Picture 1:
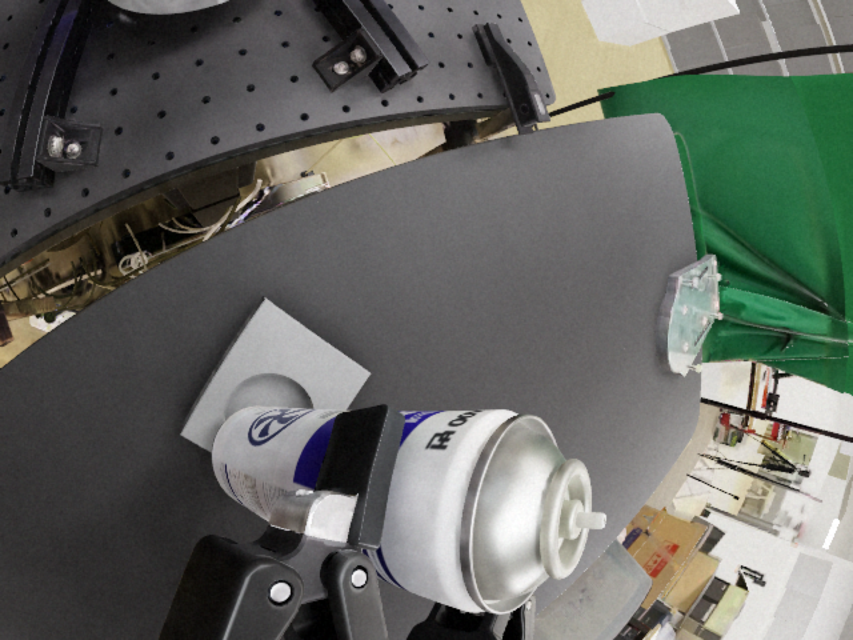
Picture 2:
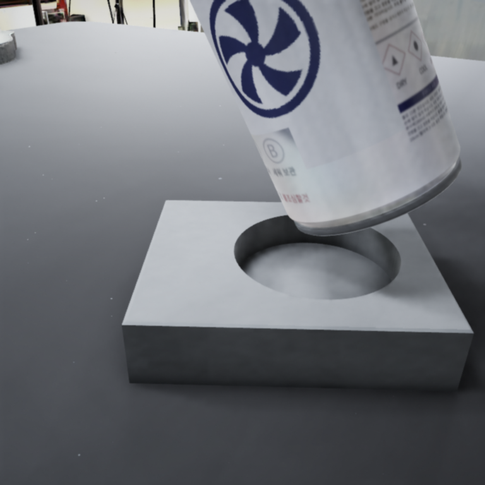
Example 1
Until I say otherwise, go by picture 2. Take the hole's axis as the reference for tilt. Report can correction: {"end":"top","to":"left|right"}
{"end":"top","to":"right"}
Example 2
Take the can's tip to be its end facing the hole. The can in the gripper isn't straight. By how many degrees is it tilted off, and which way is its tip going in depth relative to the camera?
3°, tip toward the camera
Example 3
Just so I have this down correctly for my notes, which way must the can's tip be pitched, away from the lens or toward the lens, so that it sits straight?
Away
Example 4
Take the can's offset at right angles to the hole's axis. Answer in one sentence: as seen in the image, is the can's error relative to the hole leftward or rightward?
Its error is rightward.
